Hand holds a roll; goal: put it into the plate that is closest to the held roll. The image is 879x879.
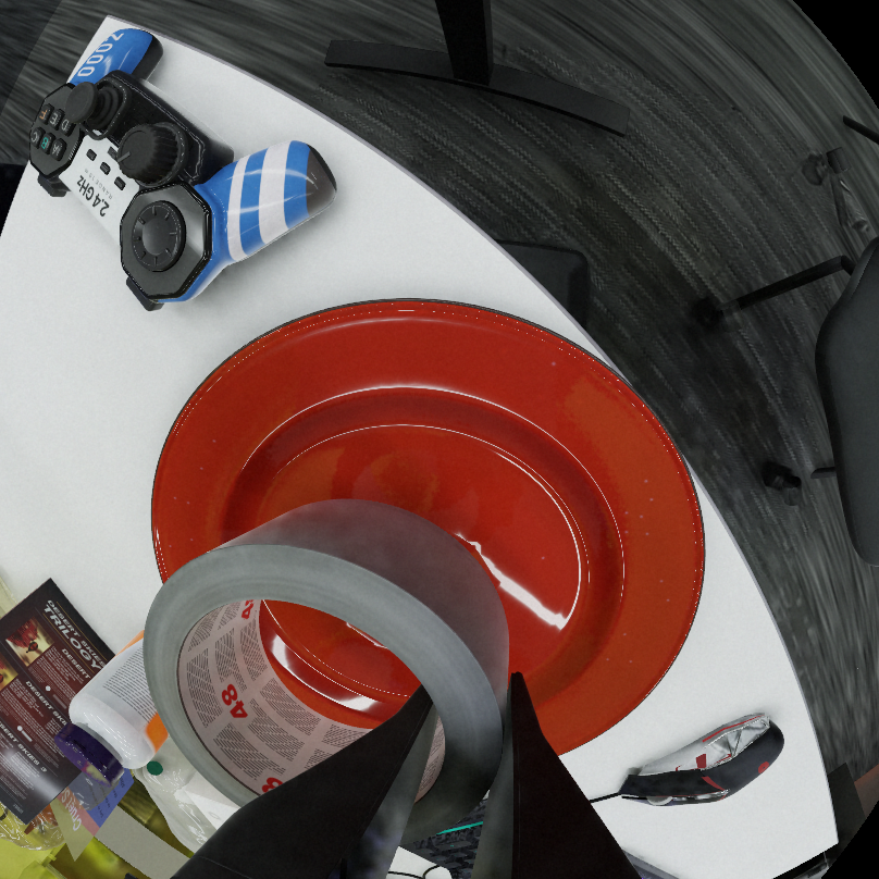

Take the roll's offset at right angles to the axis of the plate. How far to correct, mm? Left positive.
-13.2 mm
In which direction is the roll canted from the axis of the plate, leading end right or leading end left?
Right
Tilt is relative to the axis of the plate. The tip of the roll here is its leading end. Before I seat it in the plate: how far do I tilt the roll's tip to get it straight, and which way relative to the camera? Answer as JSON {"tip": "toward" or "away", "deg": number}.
{"tip": "toward", "deg": 13}
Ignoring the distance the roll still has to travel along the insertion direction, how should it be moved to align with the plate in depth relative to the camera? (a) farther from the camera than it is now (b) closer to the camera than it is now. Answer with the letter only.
a
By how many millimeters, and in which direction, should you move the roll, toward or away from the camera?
17.4 mm away from the camera
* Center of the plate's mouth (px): (401, 623)
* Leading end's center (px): (356, 645)
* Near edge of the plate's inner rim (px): (500, 318)
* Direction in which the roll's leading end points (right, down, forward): [0.36, -0.11, 0.92]
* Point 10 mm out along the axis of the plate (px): (396, 638)
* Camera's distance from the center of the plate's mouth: 19.6 cm
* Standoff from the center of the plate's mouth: 36.9 mm
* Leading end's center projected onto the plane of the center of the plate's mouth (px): (382, 583)
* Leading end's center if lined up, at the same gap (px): (379, 686)
